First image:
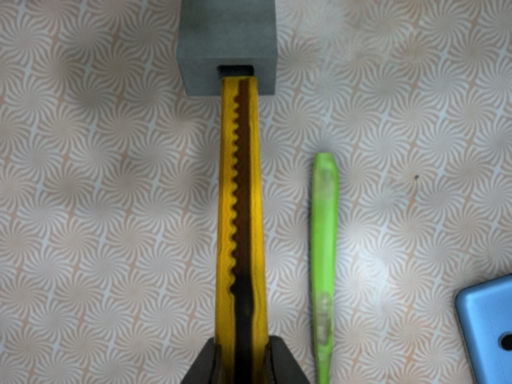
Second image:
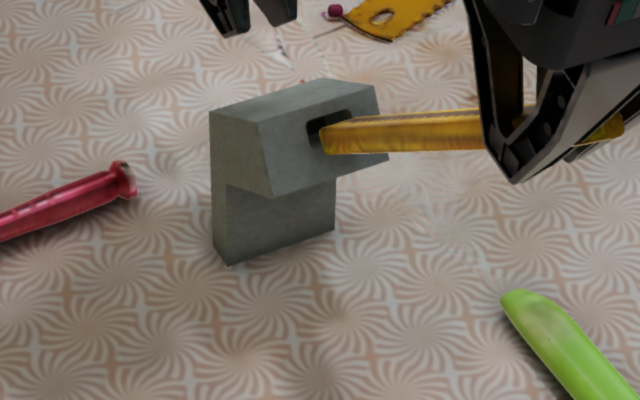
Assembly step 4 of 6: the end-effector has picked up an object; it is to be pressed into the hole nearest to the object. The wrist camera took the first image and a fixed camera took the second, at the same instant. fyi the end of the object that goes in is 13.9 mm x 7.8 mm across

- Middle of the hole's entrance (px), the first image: (235, 73)
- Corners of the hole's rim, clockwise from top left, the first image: (216, 65), (253, 64), (253, 80), (218, 80)
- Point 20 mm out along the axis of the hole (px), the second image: (362, 136)
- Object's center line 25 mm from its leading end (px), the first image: (239, 131)
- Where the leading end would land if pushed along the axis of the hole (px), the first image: (239, 76)

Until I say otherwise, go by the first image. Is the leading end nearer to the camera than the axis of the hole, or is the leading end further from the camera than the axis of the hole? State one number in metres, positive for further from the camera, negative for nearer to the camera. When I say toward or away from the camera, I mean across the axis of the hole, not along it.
0.002

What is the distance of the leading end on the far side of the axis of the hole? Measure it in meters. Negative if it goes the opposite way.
0.002
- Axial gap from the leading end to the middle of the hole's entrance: 0.003 m
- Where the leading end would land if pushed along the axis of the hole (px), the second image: (336, 134)
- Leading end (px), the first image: (239, 82)
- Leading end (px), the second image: (341, 135)
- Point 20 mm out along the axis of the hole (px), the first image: (235, 114)

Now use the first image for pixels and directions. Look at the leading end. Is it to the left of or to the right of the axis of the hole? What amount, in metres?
0.002 m right
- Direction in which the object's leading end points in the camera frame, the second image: [-0.41, -0.01, 0.91]

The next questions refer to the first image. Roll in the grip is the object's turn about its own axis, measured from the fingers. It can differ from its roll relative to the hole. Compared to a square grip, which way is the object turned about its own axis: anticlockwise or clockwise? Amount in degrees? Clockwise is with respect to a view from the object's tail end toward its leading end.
1.1 degrees anticlockwise
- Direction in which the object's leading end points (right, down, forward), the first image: [-0.03, -0.86, 0.50]

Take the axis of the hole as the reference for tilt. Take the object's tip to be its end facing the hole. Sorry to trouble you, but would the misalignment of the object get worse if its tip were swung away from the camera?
Yes

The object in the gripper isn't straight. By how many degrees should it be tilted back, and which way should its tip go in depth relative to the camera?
7.2°, tip toward the camera
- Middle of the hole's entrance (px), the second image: (330, 129)
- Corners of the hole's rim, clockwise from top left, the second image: (304, 121), (350, 107), (356, 136), (311, 150)

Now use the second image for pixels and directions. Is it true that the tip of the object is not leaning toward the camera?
Yes

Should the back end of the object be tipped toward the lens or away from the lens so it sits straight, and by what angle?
Away from the lens, 2.8°
